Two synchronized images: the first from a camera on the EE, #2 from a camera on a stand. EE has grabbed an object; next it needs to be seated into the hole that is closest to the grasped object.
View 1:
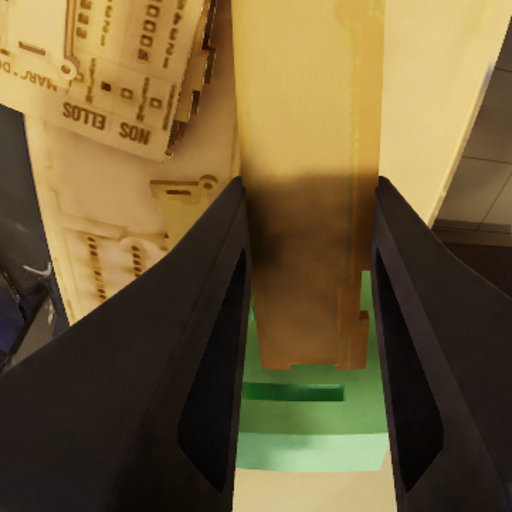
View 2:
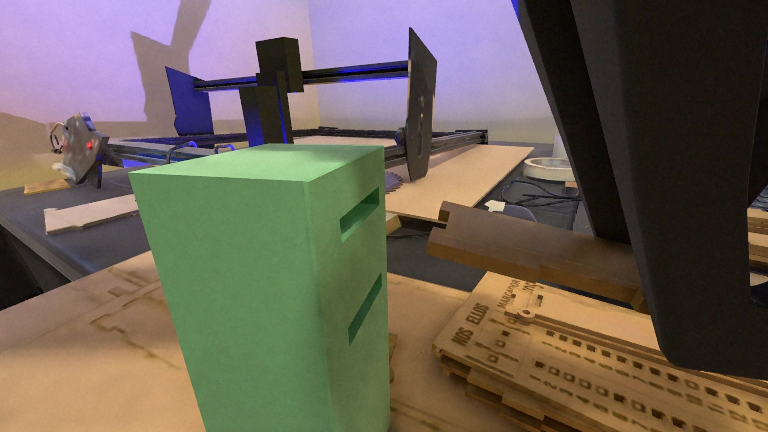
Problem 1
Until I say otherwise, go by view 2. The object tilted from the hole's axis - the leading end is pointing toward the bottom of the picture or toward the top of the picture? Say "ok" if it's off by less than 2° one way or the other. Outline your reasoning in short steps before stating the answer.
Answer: Leading end at (435, 222)
30 mm back along its center line: (579, 259)
If it were straight, that would be at (586, 234)
The difference has a component of 25.1 px toward the bottom of the picture
At about 4.97 px/mm, that's 25.1 / 4.97 = 5.1 mm
Its back end leans asin(5.1 / 30) = 10° that way, so its leading end points toward the top of the picture
Answer: Up
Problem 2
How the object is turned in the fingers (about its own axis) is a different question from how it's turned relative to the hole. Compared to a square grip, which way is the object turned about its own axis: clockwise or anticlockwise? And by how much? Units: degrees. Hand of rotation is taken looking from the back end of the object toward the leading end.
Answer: Clockwise, 1°
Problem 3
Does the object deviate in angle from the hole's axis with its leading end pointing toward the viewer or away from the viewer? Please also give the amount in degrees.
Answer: Toward, 3°
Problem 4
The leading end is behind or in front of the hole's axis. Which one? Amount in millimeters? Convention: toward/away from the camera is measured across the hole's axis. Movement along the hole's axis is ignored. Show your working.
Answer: View 2: leading end at (435, 222), hole at (362, 210)
View 1: leading end at (313, 365), hole at (293, 392)
Let g be the gap along the axis, d the offset away from view 2's camera, and s the offset downward in view 2
s ≈ 1.6 mm
In view 2 it looks 16.3 mm out along the axis: 0.94 g + 0.33 d = 16.3
In view 1 it looks 5.8 mm across the axis (right is positive): -0.88 d + 0.48 s = 5.8
Solving: g = 19.3 mm, d = -5.7 mm
Answer: In front, 5.7 mm
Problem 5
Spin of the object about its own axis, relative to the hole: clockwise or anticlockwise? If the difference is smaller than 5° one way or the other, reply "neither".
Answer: neither
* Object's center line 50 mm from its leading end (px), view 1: (310, 215)
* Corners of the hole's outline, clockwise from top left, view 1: (242, 381), (345, 384), (345, 401), (240, 398)
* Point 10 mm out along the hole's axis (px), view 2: (400, 213)
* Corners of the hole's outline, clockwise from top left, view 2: (339, 219), (379, 186), (379, 204), (341, 244)
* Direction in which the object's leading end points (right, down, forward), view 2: [-0.95, -0.24, 0.21]
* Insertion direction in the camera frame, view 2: [-0.96, -0.07, 0.27]
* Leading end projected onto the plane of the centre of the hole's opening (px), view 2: (354, 216)
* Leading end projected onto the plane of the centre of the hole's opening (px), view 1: (314, 394)
